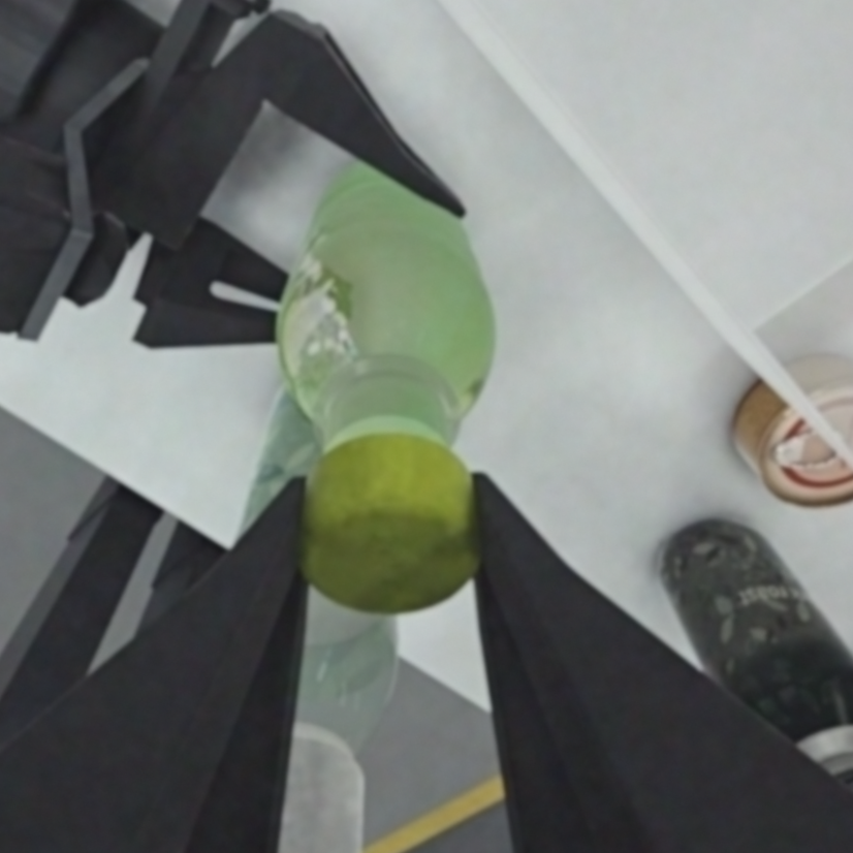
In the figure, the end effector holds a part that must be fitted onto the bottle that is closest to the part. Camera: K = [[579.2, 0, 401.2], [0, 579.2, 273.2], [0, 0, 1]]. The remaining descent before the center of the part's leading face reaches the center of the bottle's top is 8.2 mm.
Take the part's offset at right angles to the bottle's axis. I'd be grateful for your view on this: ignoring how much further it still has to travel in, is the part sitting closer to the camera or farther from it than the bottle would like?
closer
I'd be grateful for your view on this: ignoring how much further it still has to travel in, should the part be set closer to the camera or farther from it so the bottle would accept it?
farther
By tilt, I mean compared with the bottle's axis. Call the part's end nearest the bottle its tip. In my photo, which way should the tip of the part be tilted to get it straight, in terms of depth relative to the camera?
Away from the camera
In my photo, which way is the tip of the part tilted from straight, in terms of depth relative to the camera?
Toward the camera
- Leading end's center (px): x=389, y=494
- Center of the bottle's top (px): x=387, y=470
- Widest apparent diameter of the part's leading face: 168 px
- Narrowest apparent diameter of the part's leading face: 115 px
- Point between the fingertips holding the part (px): x=389, y=500
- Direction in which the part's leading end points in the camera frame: [-0.02, -0.49, 0.87]
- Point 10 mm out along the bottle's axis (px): x=388, y=509
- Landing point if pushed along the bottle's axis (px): x=389, y=463
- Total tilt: 6°
